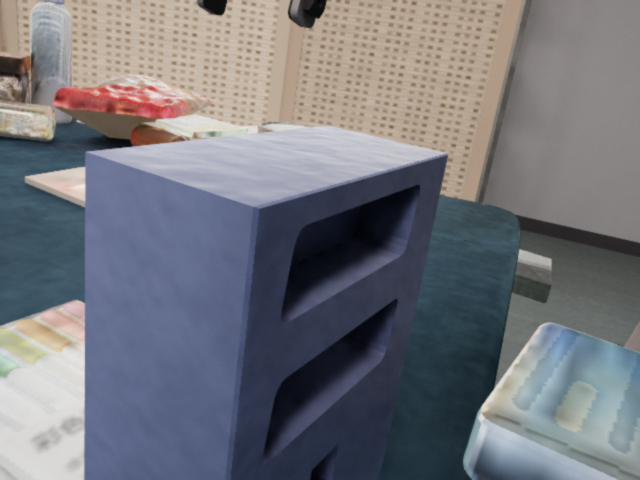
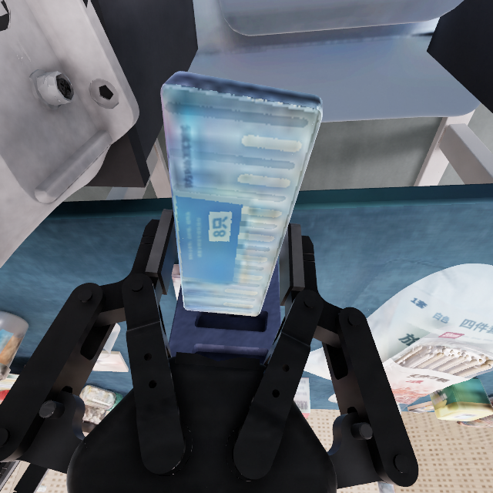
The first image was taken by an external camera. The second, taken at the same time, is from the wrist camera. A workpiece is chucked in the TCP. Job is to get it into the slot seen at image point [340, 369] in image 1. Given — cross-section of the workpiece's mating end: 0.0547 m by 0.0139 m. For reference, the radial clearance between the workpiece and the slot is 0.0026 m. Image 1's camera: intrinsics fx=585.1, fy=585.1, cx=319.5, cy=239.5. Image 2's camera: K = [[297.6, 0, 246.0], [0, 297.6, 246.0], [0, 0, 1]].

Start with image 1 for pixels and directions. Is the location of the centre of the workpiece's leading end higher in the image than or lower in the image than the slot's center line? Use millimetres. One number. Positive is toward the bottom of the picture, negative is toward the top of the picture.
-11
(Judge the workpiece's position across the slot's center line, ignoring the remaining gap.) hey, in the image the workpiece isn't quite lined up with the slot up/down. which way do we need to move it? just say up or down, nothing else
down
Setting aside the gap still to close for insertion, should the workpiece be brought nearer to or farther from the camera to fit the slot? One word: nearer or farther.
nearer
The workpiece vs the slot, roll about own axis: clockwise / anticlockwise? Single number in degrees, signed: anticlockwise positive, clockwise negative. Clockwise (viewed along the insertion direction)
0
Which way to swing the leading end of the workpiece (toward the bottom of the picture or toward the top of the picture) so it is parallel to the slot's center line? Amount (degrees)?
0°
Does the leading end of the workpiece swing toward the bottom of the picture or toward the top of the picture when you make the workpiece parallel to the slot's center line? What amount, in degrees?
0°
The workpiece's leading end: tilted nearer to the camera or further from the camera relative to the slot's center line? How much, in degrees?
Further, 1°
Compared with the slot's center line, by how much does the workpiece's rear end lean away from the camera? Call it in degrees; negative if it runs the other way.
-1
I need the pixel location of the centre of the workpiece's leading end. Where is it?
x=503, y=384
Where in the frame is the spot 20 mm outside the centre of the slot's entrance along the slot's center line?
x=417, y=403
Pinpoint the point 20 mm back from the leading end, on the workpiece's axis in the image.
x=600, y=424
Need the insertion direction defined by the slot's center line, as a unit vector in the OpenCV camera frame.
[-0.84, -0.28, 0.46]
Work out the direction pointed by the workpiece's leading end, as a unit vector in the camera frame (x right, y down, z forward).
[-0.84, -0.29, 0.47]
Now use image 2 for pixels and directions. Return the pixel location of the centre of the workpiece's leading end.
x=224, y=306
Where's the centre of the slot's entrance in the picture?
x=232, y=318
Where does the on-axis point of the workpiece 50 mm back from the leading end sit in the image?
x=229, y=263
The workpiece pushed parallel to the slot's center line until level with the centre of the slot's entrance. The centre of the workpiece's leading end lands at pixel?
x=222, y=327
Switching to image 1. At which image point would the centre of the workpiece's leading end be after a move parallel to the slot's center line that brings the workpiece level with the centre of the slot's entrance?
x=361, y=326
